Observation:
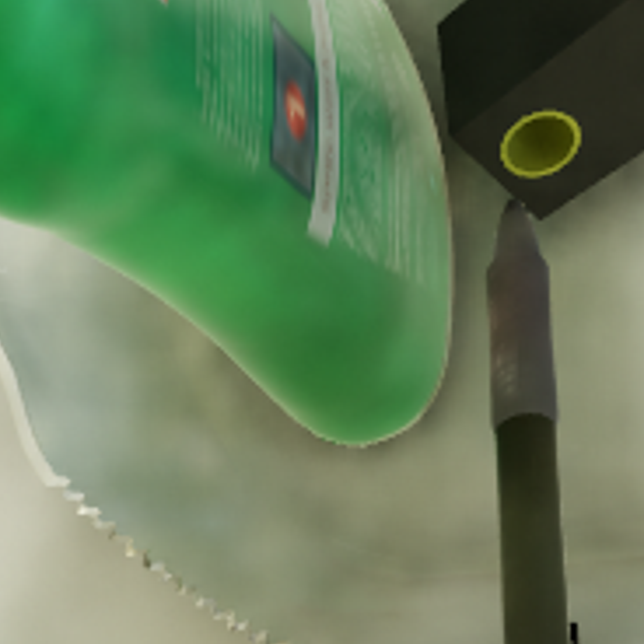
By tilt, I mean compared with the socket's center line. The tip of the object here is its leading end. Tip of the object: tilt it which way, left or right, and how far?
3.2° to the left

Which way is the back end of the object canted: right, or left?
It's canted left.

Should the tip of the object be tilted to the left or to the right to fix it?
The tip should be tilted to the left.

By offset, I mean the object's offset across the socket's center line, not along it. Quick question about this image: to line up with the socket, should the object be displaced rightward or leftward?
It should be displaced rightward.

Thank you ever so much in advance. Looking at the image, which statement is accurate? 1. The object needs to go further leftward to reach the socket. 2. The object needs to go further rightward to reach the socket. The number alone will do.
2

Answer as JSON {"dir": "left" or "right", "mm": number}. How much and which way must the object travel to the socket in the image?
{"dir": "right", "mm": 6.2}

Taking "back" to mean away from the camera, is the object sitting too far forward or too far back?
too far forward

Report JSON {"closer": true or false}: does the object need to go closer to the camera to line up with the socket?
{"closer": false}

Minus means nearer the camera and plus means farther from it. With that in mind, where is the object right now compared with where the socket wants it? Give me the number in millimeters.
-2.6 mm
